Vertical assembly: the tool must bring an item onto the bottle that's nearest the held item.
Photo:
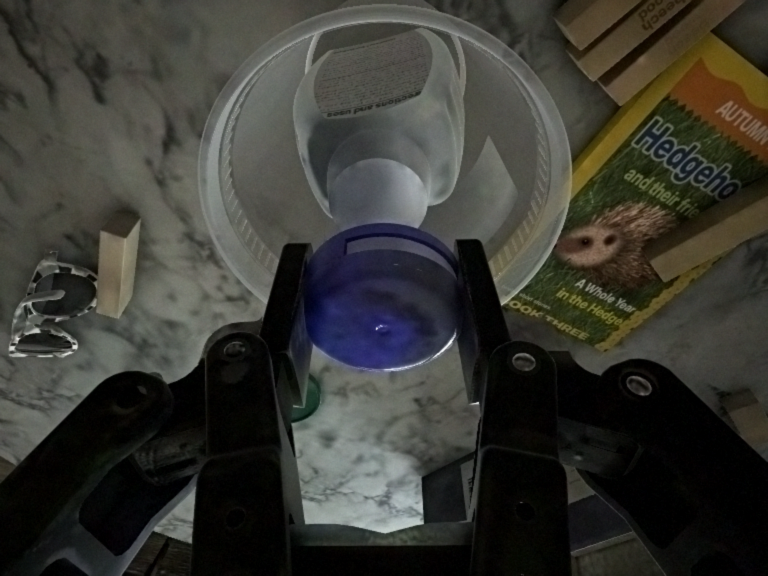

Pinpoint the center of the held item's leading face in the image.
(383, 283)
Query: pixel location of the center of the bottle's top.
(378, 204)
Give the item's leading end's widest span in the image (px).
155
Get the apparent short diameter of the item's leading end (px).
110
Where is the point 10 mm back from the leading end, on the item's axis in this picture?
(383, 312)
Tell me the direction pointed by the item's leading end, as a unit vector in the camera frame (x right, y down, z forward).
[0.00, -0.71, 0.70]
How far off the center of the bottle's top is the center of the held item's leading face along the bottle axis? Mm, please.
33.0 mm
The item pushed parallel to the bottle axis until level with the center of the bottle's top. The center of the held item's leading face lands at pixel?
(384, 216)
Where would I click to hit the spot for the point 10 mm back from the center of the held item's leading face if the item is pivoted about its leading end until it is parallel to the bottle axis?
(383, 309)
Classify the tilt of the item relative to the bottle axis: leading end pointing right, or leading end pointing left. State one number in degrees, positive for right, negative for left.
-0.2
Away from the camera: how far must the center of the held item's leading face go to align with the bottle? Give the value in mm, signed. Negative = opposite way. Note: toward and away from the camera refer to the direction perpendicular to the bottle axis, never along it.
-4.2
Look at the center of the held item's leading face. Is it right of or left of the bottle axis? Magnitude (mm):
2.0 mm right
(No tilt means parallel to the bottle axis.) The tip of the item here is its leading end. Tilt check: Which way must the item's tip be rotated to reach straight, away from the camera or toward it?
The tip must be rotated 5.7° away from the camera.
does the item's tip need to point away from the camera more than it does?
yes
